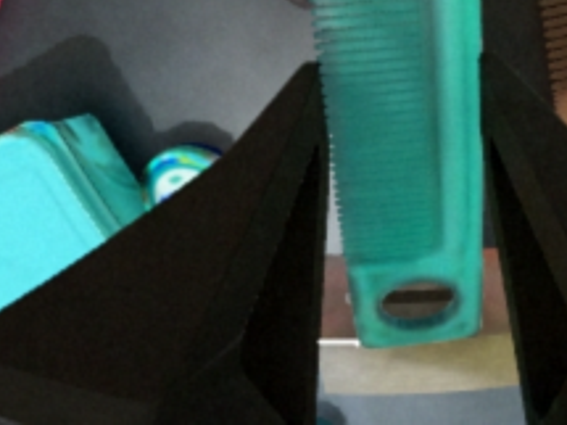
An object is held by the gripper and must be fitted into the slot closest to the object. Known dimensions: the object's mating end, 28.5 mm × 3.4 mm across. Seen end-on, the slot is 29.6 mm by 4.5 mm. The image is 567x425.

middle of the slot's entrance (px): (402, 297)
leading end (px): (420, 339)
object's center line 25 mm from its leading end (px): (415, 275)
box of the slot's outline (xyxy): [346, 288, 459, 303]
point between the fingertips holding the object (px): (401, 82)
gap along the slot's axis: 10.0 mm
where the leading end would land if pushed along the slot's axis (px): (420, 358)

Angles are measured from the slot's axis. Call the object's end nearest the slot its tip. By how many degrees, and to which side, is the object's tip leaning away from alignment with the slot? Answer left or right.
3 degrees, right

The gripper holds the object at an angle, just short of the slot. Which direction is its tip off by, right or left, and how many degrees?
Right, 3 degrees

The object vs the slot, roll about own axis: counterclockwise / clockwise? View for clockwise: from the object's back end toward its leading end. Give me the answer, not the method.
counterclockwise

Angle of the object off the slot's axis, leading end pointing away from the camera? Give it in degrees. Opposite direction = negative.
-6

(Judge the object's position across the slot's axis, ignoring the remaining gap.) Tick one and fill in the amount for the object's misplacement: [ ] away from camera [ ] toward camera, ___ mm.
Toward camera, 20.4 mm

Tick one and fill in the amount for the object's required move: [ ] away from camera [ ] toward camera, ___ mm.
Away from camera, 20.4 mm

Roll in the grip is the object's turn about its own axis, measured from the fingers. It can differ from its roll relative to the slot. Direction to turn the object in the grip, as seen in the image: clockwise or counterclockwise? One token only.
clockwise

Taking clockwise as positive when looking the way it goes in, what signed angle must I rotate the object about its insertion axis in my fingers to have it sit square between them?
6°
